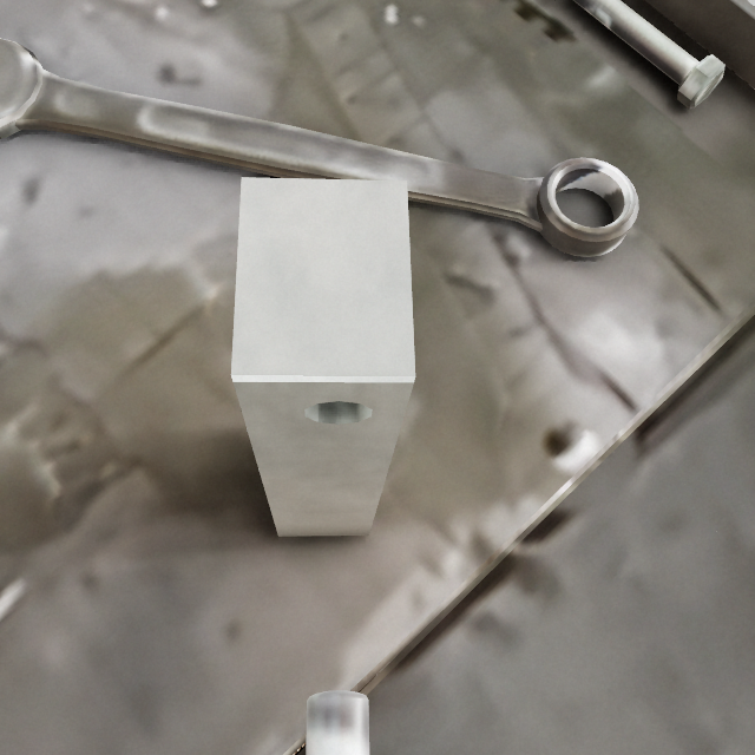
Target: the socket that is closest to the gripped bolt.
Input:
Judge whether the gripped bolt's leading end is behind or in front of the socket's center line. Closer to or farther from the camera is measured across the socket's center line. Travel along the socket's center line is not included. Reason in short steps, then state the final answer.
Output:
Leading end at (337, 690), socket at (338, 413)
Gap along the axis ≈ 27.6 mm
Pushed straight in, it lands at (336, 432)
Its miss has a component of 19.0 px away from the viewer
Scale that way ≈ 2.87 px/mm
Offset = 19.0 / 2.87 = 6.6 mm
So: behind

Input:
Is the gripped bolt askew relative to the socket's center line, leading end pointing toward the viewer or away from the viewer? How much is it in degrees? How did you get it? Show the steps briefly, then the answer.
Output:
If it were straight, the gripped bolt would be seen about 90° from end-on
It's seen about 86° from end-on
Its back end leans 90 - 86 = 4° toward the viewer, so its leading end points away from the viewer
So: away, 4°
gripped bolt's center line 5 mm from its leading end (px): (337, 744)
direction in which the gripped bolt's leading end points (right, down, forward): [-0.02, -0.90, 0.44]
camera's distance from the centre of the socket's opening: 8.3 cm
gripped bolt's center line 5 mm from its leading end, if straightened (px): (337, 744)
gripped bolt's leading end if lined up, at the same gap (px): (339, 690)
